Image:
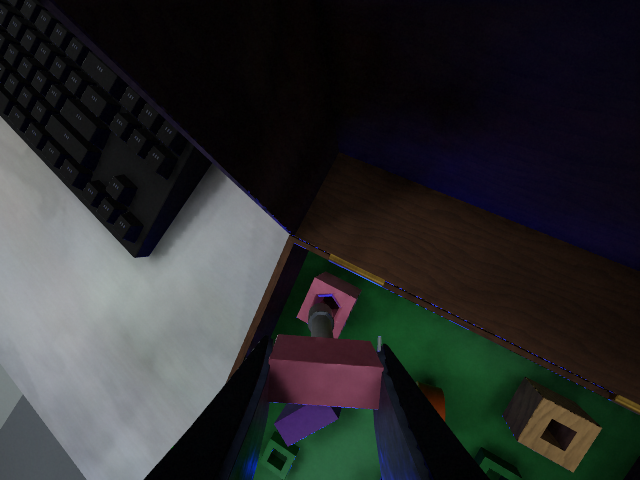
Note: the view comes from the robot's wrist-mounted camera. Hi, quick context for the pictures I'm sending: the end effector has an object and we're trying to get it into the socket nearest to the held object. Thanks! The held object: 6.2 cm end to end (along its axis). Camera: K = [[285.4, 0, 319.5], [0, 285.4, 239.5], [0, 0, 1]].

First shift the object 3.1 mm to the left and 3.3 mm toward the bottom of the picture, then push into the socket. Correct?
No. Swing the object's rear end 16° to the left, pivoting on its leading end. Then make that move, and guide it straight in.
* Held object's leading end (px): (320, 314)
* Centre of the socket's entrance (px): (325, 308)
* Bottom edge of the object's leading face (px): (320, 326)
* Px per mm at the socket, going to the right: 1.8
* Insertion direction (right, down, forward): [0.26, -0.02, 0.97]
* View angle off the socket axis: 20°
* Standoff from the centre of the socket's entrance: 22.7 mm
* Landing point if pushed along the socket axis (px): (331, 303)
